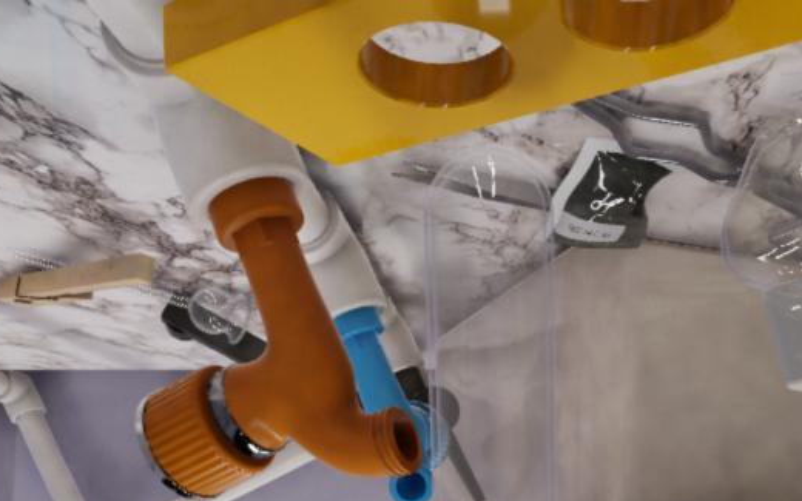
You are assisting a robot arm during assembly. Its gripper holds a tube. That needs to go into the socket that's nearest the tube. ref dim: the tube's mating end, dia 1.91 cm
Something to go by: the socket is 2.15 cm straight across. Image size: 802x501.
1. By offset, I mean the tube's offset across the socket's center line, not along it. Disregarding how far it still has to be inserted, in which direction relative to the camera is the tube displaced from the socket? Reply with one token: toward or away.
away
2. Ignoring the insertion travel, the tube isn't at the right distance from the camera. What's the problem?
It's too far from the camera.
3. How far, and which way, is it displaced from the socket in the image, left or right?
7.5 mm right
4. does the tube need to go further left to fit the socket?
yes
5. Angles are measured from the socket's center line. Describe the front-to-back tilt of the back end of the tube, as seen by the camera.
Leaning away from the camera
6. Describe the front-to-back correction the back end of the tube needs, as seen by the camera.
Leaning toward the camera
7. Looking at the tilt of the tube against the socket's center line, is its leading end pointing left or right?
left
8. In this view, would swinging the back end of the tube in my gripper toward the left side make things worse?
No
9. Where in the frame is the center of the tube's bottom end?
(487, 149)
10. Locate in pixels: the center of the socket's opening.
(436, 68)
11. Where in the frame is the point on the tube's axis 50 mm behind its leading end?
(494, 482)
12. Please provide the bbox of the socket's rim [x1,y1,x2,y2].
[358, 22, 511, 105]
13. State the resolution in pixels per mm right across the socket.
7.0
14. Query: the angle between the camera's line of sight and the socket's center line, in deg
61 degrees
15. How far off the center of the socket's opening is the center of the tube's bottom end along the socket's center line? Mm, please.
9.6 mm
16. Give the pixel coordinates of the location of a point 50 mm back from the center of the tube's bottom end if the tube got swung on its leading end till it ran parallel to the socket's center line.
(486, 484)
